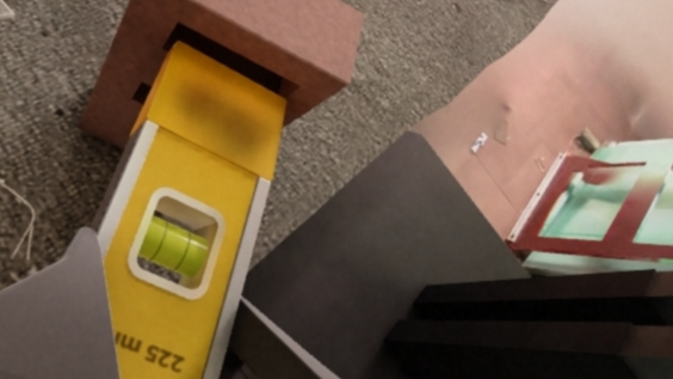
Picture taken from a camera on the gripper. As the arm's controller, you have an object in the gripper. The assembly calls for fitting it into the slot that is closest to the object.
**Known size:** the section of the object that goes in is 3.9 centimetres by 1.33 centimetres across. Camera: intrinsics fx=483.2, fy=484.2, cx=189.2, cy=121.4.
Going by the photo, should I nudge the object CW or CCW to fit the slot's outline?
Nudge it 2° CCW.

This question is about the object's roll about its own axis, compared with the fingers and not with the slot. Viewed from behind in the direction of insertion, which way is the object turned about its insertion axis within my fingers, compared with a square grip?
Anticlockwise

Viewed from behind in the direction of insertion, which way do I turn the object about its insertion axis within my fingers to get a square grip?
Clockwise

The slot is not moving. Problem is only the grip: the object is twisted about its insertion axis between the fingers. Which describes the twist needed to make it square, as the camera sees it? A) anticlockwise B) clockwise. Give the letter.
B

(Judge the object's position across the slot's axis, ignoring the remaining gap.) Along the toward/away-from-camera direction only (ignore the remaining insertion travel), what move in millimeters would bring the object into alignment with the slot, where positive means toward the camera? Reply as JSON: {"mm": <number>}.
{"mm": 3}

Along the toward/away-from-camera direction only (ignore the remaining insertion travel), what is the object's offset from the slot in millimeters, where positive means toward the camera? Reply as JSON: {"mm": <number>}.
{"mm": -3}

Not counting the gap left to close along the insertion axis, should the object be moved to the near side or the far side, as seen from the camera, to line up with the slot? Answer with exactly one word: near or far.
near
